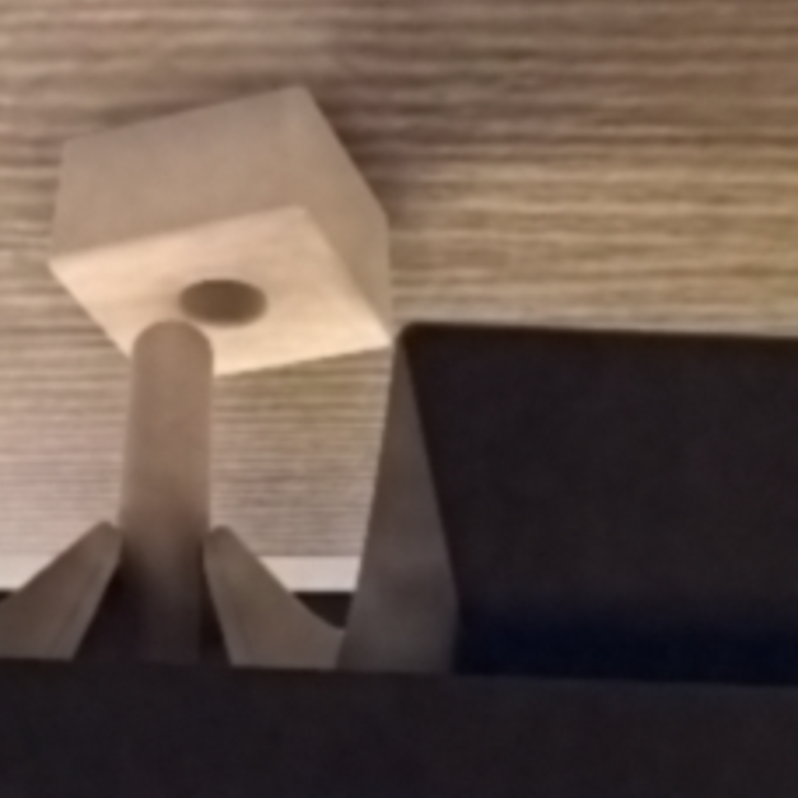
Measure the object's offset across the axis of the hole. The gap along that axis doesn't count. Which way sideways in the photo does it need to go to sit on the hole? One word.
right
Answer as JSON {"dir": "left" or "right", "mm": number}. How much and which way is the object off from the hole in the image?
{"dir": "left", "mm": 5.3}
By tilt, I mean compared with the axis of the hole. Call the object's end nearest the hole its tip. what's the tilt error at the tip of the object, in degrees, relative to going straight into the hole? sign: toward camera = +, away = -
-18°
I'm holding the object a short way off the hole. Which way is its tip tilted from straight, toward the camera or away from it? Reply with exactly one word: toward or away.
away
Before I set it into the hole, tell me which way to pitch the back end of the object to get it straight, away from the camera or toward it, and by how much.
Away from the camera by 18°
